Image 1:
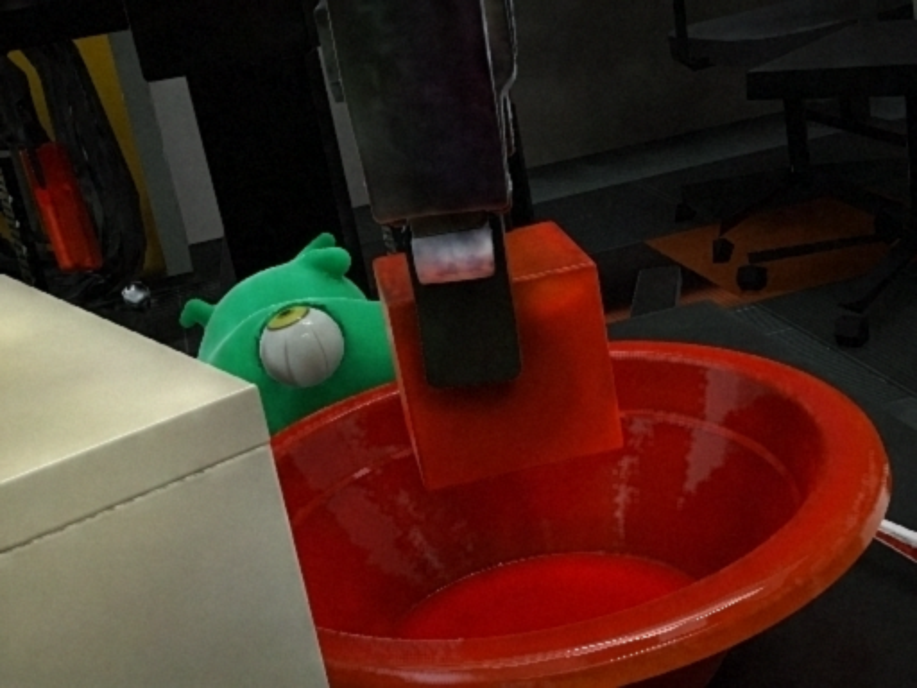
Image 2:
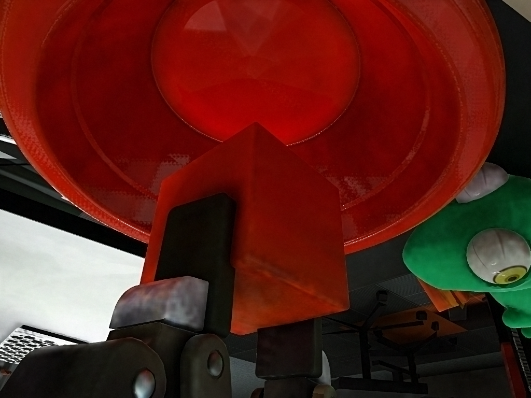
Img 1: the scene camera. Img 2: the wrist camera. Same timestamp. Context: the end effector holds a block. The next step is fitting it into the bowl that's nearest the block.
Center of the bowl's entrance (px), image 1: (514, 471)

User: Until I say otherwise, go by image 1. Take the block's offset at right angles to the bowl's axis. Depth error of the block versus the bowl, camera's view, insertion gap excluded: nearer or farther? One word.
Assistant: farther
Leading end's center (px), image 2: (250, 183)
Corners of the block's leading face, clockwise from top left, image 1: (406, 425), (581, 386), (625, 449), (426, 495)

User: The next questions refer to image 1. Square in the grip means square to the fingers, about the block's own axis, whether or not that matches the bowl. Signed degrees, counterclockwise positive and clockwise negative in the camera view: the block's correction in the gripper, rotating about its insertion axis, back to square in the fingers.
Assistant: -11°

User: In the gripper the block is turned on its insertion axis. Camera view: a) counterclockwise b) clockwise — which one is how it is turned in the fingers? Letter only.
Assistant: a
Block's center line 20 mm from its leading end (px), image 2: (248, 231)
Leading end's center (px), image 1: (509, 436)
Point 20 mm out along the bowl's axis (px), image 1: (501, 397)
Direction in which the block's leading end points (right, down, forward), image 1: [0.18, 0.93, 0.31]
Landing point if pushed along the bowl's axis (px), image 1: (514, 467)
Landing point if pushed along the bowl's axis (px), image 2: (252, 166)
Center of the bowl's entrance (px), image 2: (249, 163)
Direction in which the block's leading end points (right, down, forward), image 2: [0.03, -0.82, 0.57]
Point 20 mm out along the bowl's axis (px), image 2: (245, 207)
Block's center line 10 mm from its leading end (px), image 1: (502, 399)
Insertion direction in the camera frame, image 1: [0.17, 0.93, 0.33]

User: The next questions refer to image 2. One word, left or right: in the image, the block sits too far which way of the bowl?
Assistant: right

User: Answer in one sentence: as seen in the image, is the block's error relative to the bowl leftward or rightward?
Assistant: Its error is rightward.
